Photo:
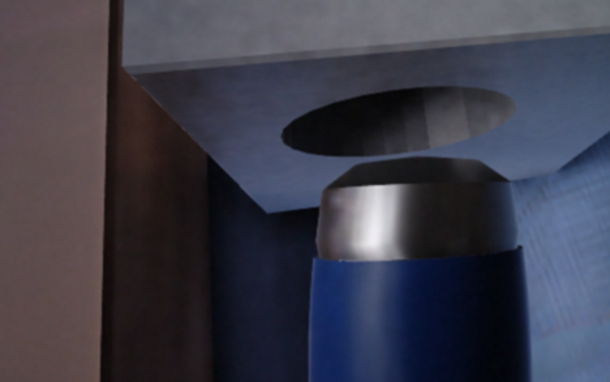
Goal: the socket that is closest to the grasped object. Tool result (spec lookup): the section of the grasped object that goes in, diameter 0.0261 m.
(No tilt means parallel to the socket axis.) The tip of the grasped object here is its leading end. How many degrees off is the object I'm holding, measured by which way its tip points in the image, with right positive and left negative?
6°
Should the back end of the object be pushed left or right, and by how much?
Right, 6°
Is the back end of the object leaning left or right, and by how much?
Left, 6°
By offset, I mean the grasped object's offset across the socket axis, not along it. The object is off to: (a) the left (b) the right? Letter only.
b
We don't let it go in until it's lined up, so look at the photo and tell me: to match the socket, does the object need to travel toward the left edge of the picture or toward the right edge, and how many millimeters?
Toward the left edge, 2 mm
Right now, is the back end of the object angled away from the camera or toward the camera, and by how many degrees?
Away from the camera, 8 degrees
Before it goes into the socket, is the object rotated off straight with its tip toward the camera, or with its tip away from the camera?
It's rotated with its tip toward the camera.
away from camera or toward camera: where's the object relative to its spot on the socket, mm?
toward camera, 2 mm
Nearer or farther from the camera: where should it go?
farther
